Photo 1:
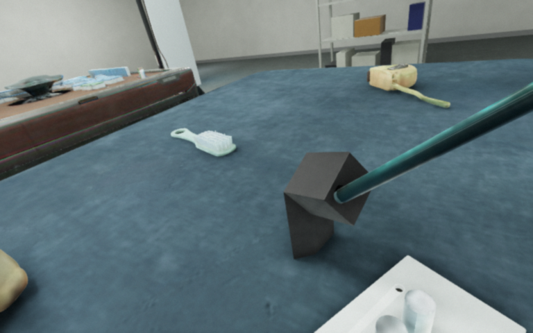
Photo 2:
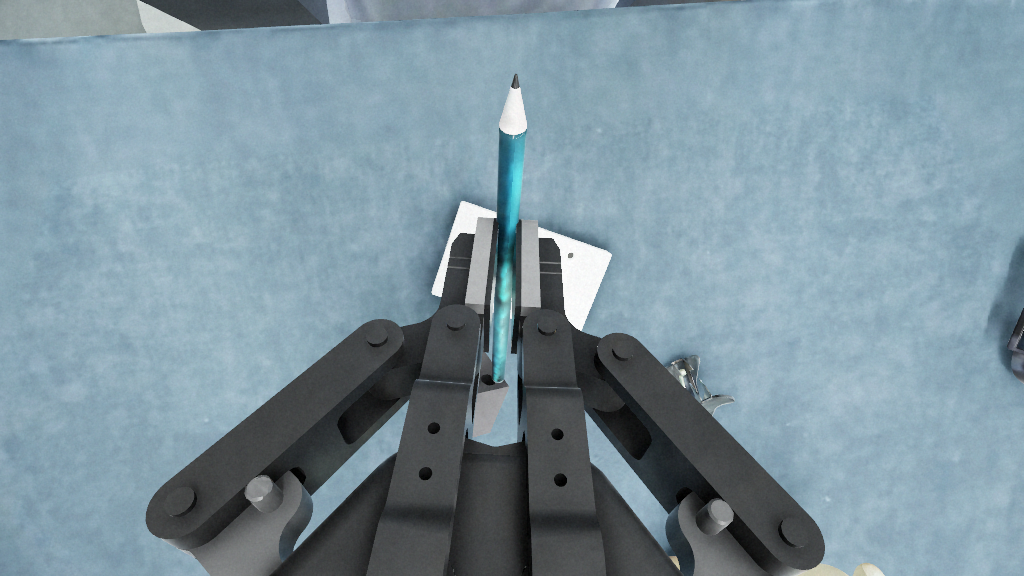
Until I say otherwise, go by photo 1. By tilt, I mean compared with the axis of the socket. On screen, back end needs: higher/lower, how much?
Lower, 28.3°

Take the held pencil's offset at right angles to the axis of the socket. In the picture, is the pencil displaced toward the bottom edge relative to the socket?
Yes

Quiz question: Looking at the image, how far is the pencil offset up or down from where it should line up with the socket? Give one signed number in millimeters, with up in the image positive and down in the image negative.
-3 mm

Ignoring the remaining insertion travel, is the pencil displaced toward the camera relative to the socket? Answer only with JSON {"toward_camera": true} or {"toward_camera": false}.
{"toward_camera": true}

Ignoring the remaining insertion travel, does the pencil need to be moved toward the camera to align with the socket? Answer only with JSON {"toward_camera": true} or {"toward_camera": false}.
{"toward_camera": false}

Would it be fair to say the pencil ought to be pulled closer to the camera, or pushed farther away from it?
pushed
